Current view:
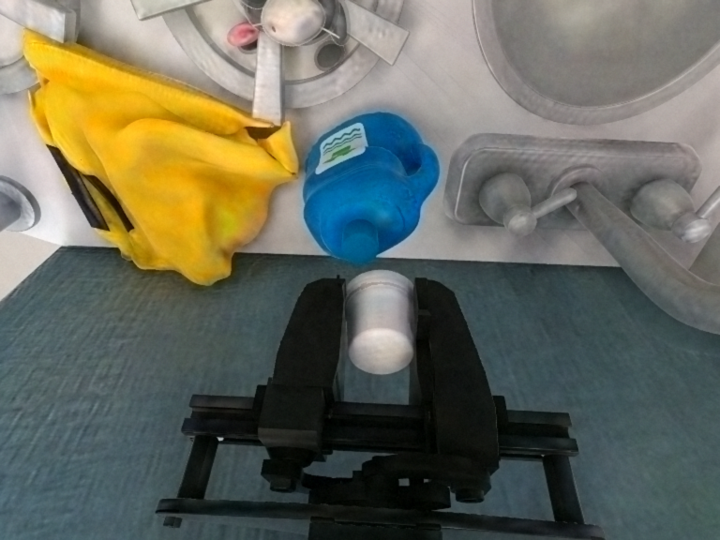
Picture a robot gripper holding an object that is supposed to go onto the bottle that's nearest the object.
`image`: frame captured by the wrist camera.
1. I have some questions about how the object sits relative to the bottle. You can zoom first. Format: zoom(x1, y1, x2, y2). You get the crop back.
zoom(270, 190, 500, 420)
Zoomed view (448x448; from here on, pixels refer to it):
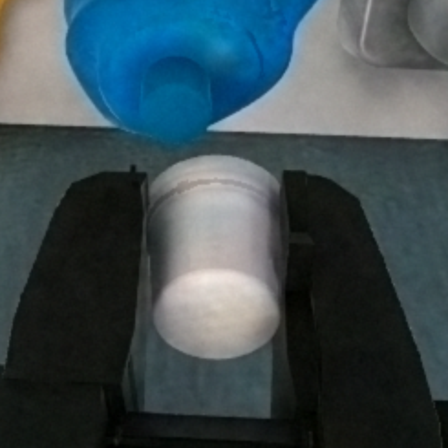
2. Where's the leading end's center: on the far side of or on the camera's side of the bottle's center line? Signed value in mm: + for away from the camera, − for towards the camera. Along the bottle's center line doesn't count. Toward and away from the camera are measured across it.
-4.2
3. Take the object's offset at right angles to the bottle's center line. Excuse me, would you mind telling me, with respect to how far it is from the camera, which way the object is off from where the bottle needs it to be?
Too near the camera
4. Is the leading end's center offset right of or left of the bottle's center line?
Right
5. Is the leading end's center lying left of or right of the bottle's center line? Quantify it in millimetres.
Right, 7.1 mm
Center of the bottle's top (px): [175, 115]
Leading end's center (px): [215, 212]
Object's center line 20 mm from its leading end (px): [216, 298]
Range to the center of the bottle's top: 16.6 cm
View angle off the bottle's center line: 32.5°
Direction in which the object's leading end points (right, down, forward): [0.03, -0.58, 0.81]
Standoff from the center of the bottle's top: 37.6 mm
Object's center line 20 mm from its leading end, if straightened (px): [220, 298]
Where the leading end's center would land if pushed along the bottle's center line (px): [208, 98]
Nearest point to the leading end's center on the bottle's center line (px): [174, 232]
